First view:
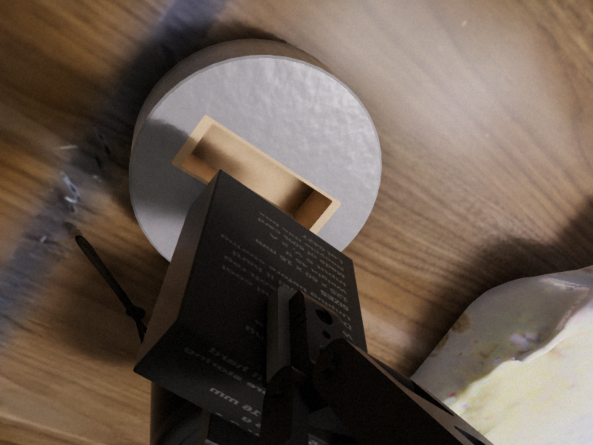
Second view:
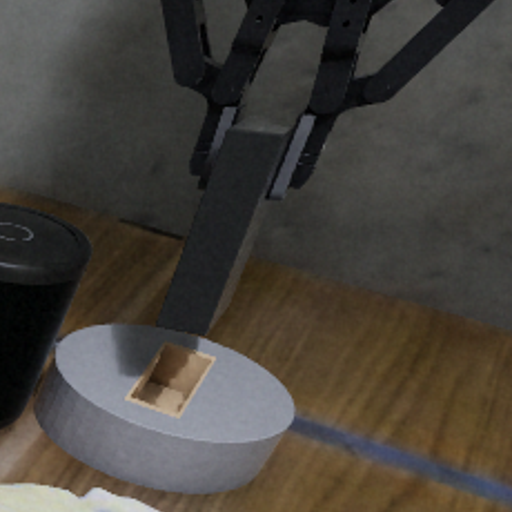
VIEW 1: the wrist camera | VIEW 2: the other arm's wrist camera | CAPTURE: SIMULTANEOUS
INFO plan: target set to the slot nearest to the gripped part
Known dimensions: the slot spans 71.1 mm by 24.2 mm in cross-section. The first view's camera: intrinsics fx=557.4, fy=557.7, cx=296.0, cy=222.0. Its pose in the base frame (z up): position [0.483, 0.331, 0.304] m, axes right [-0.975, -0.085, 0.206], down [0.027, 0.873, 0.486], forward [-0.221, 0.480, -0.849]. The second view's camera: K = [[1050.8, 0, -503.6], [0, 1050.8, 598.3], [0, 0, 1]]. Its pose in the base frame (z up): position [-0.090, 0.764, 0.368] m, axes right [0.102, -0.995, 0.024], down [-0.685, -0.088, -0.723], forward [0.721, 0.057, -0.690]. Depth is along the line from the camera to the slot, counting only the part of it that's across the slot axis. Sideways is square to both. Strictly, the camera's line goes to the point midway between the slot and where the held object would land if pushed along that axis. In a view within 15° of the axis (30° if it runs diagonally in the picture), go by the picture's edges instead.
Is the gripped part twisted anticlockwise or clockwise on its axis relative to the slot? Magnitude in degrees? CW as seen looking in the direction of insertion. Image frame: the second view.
0°

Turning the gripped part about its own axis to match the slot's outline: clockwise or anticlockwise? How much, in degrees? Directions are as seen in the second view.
0°

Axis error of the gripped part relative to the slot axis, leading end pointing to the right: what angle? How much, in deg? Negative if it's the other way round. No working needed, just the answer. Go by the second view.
7

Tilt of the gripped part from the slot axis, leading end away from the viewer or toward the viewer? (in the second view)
toward

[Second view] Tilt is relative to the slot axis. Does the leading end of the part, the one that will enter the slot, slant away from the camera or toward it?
toward

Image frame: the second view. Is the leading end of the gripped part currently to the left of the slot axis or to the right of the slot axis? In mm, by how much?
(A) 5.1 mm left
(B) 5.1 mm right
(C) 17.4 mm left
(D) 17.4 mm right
A

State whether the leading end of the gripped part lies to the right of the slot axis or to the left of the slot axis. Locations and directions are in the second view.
left
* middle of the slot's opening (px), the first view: (260, 184)
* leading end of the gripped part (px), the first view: (273, 234)
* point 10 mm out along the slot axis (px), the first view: (264, 194)
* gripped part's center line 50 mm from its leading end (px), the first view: (268, 310)
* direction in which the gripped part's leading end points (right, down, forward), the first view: [0.00, -0.50, 0.87]
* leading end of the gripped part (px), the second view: (192, 316)
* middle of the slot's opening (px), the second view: (171, 377)
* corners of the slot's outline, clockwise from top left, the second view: (166, 345), (211, 359), (178, 413), (129, 396)
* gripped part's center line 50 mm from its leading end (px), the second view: (230, 216)
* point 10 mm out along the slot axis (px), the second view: (180, 361)
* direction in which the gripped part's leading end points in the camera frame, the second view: [-0.03, 0.85, 0.53]
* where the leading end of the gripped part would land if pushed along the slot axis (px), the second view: (160, 377)
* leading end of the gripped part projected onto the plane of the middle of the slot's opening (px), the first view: (260, 195)
